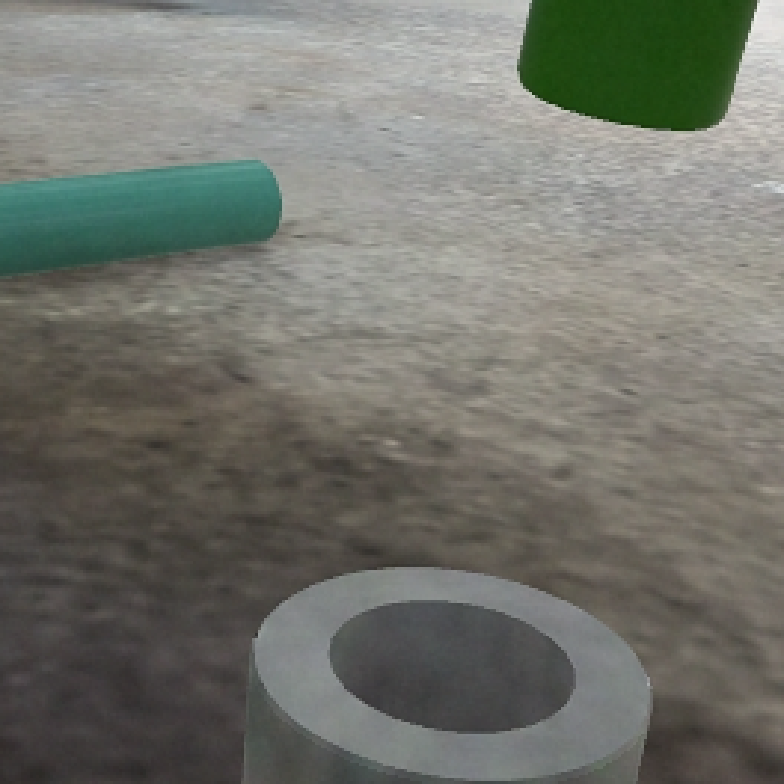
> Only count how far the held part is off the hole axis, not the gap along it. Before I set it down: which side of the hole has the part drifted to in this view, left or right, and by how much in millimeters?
Right, 7.6 millimeters

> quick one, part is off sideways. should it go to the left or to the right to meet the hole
to the left

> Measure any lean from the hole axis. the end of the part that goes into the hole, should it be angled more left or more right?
right

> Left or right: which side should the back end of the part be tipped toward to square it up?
Left

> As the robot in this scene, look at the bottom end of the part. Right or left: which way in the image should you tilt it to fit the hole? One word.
right

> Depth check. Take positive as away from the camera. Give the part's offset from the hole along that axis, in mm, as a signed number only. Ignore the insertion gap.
+20.6

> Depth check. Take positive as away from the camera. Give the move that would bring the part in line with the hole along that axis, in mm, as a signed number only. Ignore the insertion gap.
-20.6

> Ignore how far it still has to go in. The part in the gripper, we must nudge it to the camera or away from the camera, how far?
To the camera, 20.6 mm.

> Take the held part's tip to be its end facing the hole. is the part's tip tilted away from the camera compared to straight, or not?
yes

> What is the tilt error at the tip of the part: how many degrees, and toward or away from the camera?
3° away from the camera

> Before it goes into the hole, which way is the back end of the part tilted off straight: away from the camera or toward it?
The back end is tilted 3° toward the camera.
